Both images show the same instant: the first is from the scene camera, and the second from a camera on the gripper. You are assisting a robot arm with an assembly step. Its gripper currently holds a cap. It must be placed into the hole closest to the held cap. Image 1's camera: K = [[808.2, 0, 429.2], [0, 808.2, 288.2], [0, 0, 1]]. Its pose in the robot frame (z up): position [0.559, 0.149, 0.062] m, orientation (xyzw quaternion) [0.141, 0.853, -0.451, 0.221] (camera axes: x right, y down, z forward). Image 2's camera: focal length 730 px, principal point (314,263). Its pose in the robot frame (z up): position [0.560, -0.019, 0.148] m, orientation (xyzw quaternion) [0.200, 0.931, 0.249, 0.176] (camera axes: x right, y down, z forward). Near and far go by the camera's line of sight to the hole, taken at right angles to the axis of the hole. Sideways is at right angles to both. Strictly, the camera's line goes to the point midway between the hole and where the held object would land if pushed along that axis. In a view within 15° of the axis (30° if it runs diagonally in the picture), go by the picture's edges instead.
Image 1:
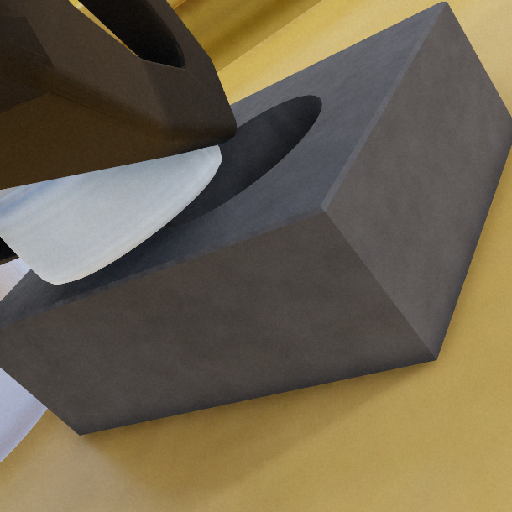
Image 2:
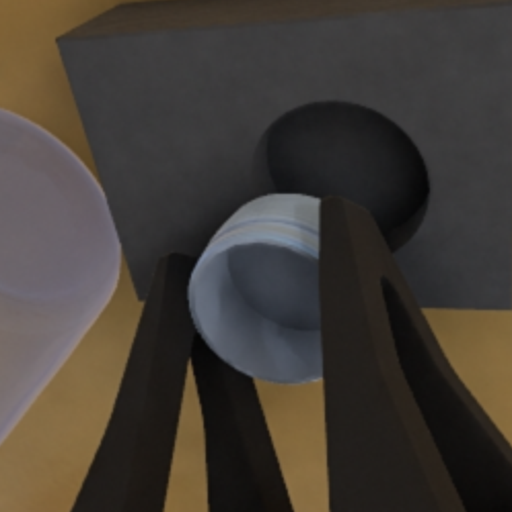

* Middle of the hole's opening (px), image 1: (235,158)
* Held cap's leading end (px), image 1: (140,219)
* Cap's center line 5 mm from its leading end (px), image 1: (118,194)
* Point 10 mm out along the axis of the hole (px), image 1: (196,109)
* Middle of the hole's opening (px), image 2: (337,187)
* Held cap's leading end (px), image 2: (299,265)
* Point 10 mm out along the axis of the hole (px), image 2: (326,213)
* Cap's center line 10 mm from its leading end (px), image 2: (284,290)
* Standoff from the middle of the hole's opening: 2.7 mm
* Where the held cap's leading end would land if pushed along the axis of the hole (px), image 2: (302,258)
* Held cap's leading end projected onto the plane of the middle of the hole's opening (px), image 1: (152,232)
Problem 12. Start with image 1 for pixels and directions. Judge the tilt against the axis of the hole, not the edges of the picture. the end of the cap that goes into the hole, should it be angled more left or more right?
right
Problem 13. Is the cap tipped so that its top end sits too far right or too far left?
right
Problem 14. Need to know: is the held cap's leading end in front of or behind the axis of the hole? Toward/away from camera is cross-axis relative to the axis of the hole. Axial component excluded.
In front
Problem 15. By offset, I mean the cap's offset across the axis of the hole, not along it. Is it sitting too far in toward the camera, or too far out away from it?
Too far in toward the camera
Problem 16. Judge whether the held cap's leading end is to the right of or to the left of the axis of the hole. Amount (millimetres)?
Left, 17.8 mm
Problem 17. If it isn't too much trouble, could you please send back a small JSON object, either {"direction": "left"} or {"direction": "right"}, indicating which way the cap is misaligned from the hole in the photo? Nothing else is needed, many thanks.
{"direction": "left"}
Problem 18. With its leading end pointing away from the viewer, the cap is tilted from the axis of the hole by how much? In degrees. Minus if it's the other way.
-3
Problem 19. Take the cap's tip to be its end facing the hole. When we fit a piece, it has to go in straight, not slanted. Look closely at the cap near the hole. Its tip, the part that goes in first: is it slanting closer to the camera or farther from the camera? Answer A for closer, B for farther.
A
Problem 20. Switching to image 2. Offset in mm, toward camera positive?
-18.2 mm
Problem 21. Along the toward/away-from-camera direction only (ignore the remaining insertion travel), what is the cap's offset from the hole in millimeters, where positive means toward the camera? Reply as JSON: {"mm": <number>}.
{"mm": -18.2}
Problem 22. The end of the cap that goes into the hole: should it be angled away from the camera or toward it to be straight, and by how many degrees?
Toward the camera, 2°
